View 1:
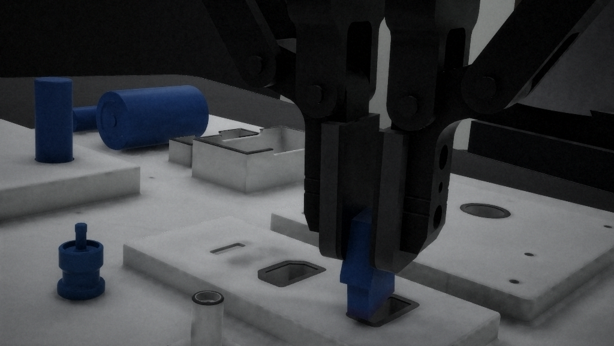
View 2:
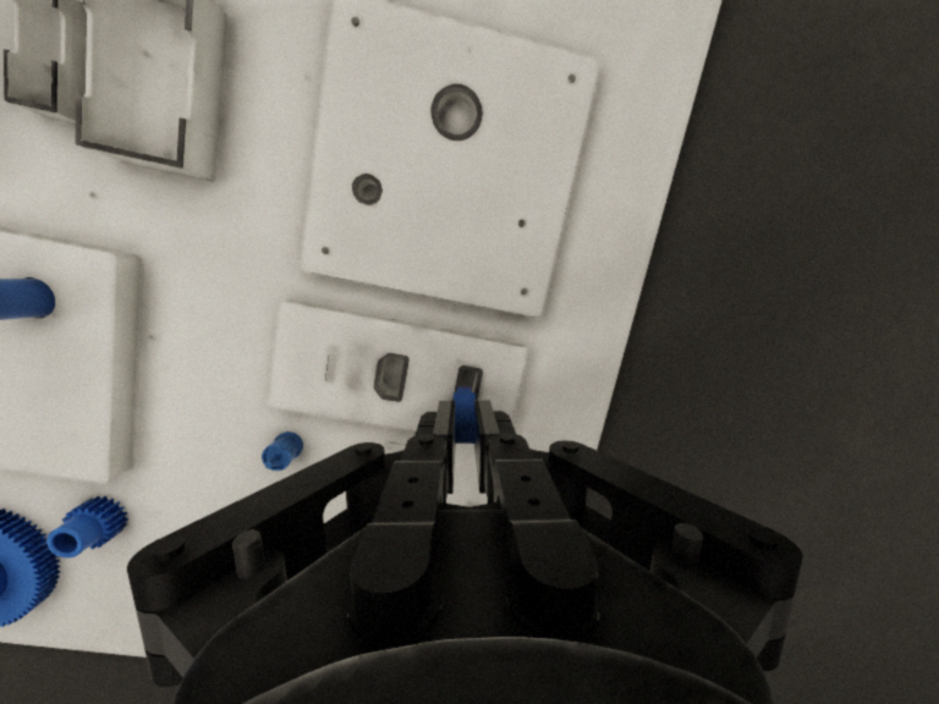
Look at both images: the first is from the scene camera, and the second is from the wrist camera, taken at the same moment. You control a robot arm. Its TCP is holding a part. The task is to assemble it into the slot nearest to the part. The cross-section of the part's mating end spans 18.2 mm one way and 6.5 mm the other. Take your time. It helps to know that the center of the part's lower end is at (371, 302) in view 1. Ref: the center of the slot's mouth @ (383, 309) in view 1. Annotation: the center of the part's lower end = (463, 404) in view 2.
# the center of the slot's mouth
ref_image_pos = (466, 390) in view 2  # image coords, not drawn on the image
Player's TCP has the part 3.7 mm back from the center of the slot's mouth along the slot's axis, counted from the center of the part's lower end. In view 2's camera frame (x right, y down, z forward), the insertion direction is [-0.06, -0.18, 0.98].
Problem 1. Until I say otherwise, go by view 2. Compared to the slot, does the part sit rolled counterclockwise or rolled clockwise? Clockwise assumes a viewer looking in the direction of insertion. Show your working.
Across its leading end, its midline runs from (457, 404) to (470, 403)
Matched to the slot, that would run from (457, 402) to (470, 405)
So it's rolled about 11° counterclockwise
So: Counterclockwise
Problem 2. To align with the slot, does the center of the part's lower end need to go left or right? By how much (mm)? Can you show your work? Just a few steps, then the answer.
Leading end at (463, 404), slot at (466, 390)
Gap along the axis ≈ 3.7 mm
Pushed straight in, it lands at (463, 401)
Its miss has a component of 5.0 px left
Scale that way ≈ 2.08 px/mm
Offset = 5.0 / 2.08 = 2.4 mm
So: Right, 2.4 mm
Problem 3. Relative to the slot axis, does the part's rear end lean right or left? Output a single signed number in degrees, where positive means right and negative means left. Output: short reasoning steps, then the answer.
Leading end at (463, 404)
20 mm back along its center line: (464, 424)
If it were straight, that would be at (465, 419)
The difference has a component of 2.1 px left
At about 2.37 px/mm, that's 2.1 / 2.37 = 0.9 mm
Its rear end leans asin(0.9 / 20) = 3° that way, so its leading end points right
So: -3
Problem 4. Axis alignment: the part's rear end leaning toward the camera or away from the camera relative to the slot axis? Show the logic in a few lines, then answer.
Leading end at (463, 404)
20 mm back along its center line: (464, 424)
If it were straight, that would be at (465, 419)
The difference has a component of 5.5 px away from the camera
At about 2.24 px/mm, that's 5.5 / 2.24 = 2.5 mm
Its rear end leans asin(2.5 / 20) = 7° that way, so its leading end points toward the camera
So: Away
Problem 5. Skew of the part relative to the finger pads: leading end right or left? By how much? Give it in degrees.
0°
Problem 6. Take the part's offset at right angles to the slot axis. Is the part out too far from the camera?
Yes
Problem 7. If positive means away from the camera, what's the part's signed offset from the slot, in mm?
+5.3 mm
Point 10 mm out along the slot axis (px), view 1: (386, 277)
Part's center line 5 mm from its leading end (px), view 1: (371, 286)
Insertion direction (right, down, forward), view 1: [-0.07, 0.97, 0.25]
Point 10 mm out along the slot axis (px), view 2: (468, 396)
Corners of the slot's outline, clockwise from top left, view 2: (463, 369), (478, 372), (470, 410), (455, 408)
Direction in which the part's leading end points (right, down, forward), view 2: [-0.03, -0.31, 0.95]
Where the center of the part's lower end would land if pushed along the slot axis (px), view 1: (370, 314)
